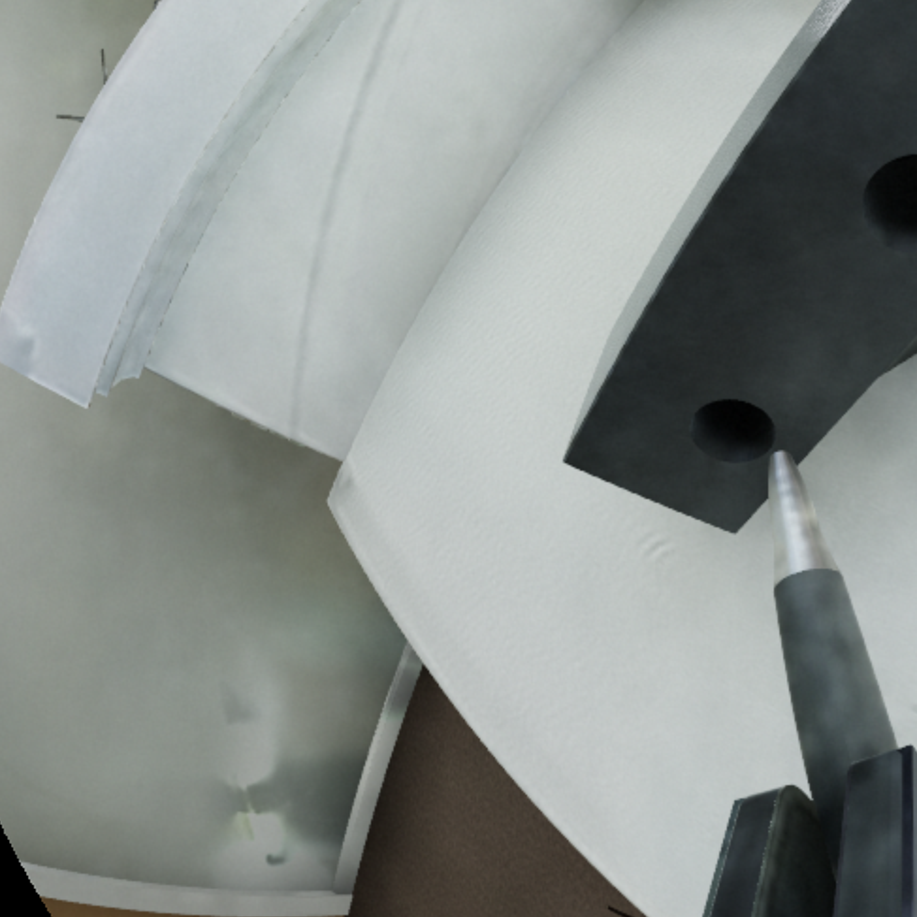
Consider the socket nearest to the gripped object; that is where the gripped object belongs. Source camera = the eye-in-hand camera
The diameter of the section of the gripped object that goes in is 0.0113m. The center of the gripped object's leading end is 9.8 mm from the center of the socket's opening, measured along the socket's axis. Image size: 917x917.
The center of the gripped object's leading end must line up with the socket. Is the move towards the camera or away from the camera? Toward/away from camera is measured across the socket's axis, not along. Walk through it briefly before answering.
Leading end at [780, 456], socket at [732, 432]
Gap along the axis ≈ 9.8 mm
Pushed straight in, it lands at [781, 415]
Its miss has a component of 20.8 px towards the camera
Scale that way ≈ 4.24 px/mm
Offset = 20.8 / 4.24 = 4.9 mm
Answer: Away
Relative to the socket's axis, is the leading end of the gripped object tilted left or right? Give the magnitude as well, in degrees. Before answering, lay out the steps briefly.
Leading end at [780, 456]
30 mm back along its center line: [818, 626]
If it were straight, that would be at [776, 618]
The difference has a component of 44.0 px right
At about 7.47 px/mm, that's 44.0 / 7.47 = 5.9 mm
Its rear end leans asin(5.9 / 30) = 11° that way, so its leading end points left
Answer: Left, 11 deg
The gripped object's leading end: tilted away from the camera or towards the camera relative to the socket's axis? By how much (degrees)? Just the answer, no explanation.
Towards, 5 deg
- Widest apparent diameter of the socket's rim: 86 px
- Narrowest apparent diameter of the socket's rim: 62 px
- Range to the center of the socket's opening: 12.0 cm
